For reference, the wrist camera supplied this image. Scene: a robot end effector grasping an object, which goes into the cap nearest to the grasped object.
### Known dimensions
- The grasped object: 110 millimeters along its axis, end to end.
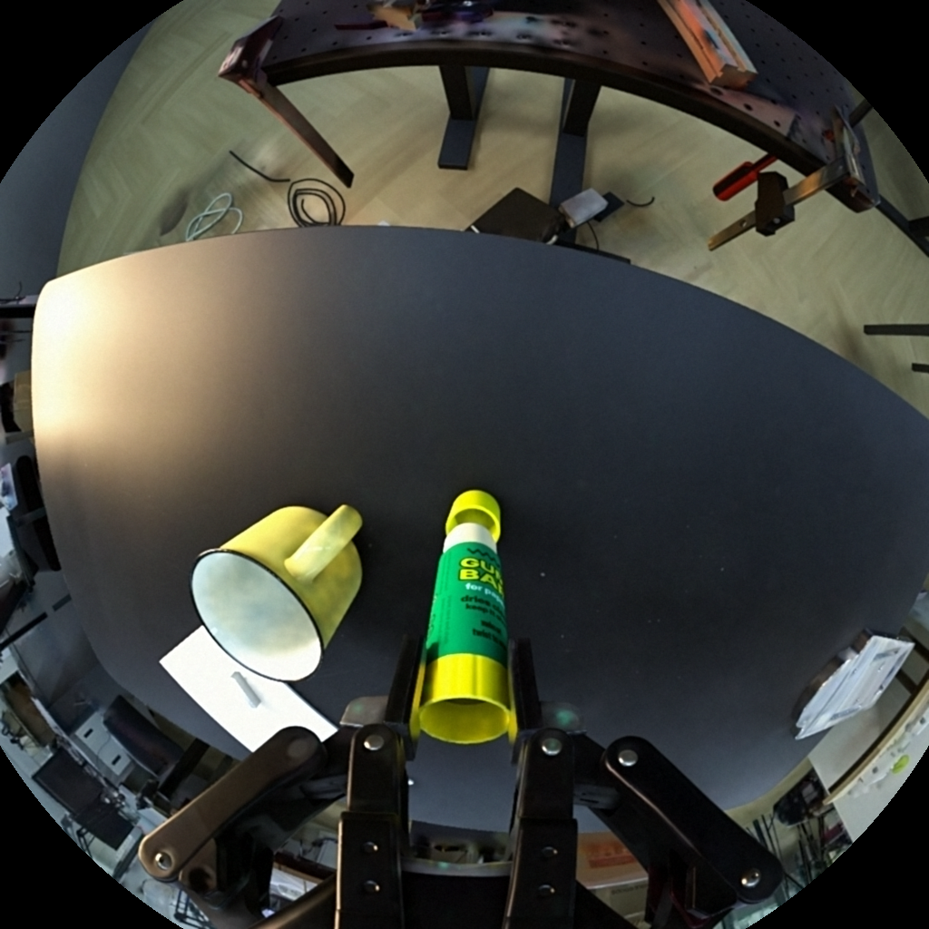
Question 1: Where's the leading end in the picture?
(470, 542)

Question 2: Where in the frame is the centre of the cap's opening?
(472, 530)

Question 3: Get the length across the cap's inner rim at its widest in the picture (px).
49 px

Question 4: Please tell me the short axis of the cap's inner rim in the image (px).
43 px

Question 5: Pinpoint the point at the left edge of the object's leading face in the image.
(447, 539)

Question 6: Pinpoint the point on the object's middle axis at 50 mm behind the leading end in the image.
(468, 601)

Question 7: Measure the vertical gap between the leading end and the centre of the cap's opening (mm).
12.5 mm

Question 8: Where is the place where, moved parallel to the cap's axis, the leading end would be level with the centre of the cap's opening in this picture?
(472, 533)

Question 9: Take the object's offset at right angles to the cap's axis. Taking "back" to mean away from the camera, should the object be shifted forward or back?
forward

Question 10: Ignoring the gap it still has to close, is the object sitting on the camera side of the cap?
No

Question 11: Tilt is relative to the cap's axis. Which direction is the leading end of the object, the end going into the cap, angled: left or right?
left

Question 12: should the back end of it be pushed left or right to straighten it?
left

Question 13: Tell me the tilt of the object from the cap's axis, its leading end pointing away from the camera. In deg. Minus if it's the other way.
-4

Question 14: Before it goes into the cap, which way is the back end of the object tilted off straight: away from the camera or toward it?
The back end is tilted 4° away from the camera.

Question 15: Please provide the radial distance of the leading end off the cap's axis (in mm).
1.6 mm
